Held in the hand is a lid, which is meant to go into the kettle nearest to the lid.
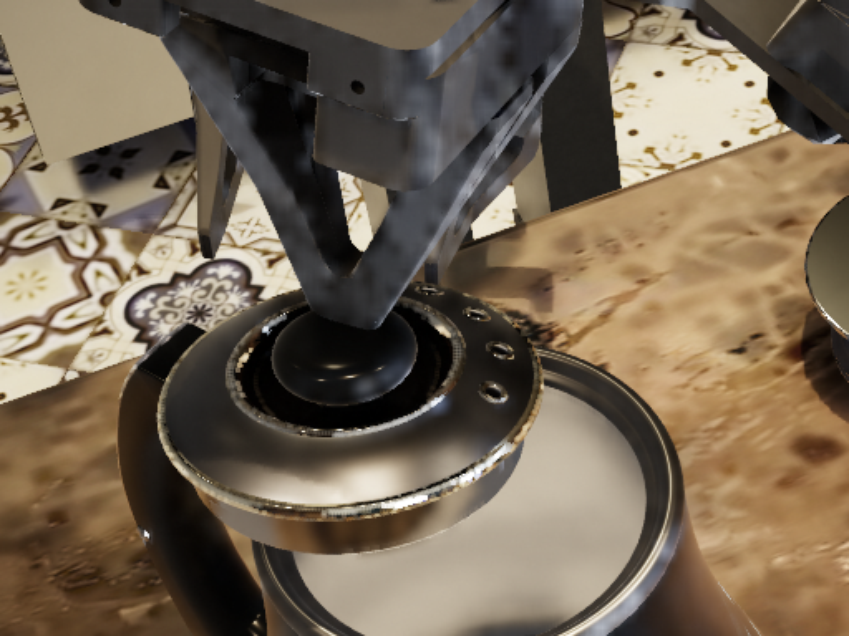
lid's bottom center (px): (357, 445)
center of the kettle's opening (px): (463, 493)
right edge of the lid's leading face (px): (522, 418)
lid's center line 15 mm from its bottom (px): (349, 388)
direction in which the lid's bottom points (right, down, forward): [0.09, 0.82, 0.57]
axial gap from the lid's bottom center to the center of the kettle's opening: 12.2 mm
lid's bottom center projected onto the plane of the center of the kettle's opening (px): (366, 483)
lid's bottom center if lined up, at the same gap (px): (455, 455)
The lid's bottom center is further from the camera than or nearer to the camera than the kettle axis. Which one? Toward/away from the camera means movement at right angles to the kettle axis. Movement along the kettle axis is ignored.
further
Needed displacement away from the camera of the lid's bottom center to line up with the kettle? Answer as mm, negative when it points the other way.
-8.8
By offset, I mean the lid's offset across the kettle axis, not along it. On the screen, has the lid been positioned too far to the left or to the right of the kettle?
It has been positioned too far to the left.
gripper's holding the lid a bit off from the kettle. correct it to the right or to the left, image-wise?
to the right
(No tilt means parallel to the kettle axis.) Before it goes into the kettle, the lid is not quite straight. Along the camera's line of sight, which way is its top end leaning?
Away from the camera
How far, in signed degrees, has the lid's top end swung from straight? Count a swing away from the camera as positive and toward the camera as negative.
+9°
